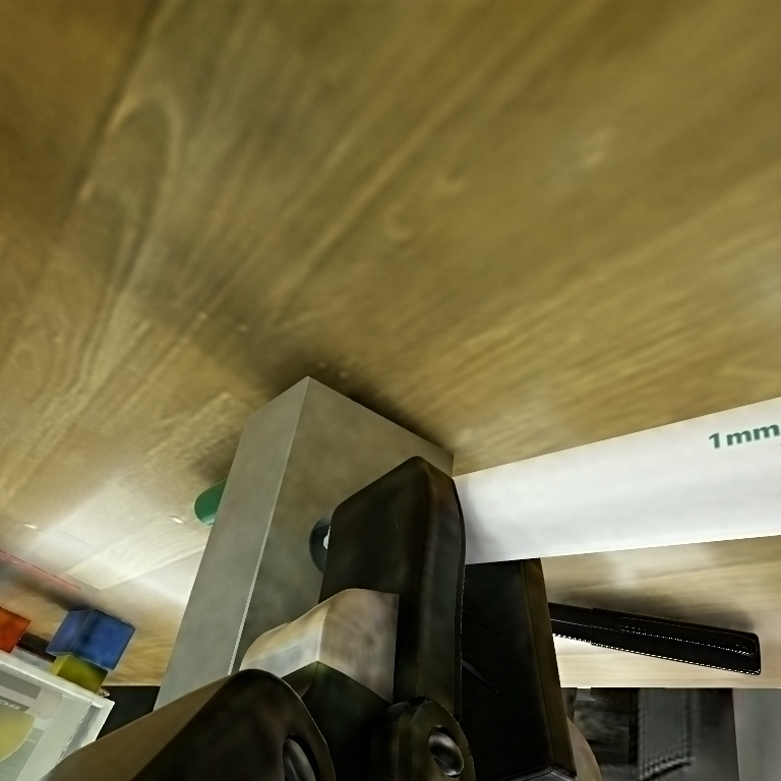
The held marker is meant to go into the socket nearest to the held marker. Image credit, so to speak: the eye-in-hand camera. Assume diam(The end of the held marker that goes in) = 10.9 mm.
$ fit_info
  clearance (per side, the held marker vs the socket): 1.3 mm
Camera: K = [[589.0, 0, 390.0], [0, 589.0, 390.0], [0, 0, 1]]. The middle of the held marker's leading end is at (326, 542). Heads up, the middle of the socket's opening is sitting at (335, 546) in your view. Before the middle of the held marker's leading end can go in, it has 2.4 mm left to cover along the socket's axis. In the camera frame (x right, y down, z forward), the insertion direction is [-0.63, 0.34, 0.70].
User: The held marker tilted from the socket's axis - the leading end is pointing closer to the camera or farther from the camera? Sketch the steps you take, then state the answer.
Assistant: If it were straight, the held marker would be seen about 35° from end-on
It's seen about 37° from end-on
Its tail end leans 37 - 35 = 2° farther from the camera, so its leading end points closer to the camera
Answer: closer

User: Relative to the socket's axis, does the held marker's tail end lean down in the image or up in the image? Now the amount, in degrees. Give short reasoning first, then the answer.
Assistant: Leading end at (326, 542)
50 mm back along its center line: (521, 509)
If it were straight, that would be at (509, 488)
The difference has a component of 23.7 px down in the image
At about 6.75 px/mm, that's 23.7 / 6.75 = 3.5 mm
Its tail end leans asin(3.5 / 50) = 4° that way, so its leading end points up in the image
Answer: 4 deg down

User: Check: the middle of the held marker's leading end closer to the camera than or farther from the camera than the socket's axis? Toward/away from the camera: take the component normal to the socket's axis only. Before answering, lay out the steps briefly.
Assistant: Leading end at (326, 542), socket at (335, 546)
Gap along the axis ≈ 2.4 mm
Pushed straight in, it lands at (320, 544)
Its miss has a component of 14.6 px closer to the camera
Scale that way ≈ 3.86 px/mm
Offset = 14.6 / 3.86 = 3.8 mm
Answer: closer
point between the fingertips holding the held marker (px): (435, 527)
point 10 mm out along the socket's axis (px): (363, 538)
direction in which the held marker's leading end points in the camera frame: [-0.67, 0.28, 0.69]
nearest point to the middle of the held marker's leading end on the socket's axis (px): (342, 544)
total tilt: 4 deg
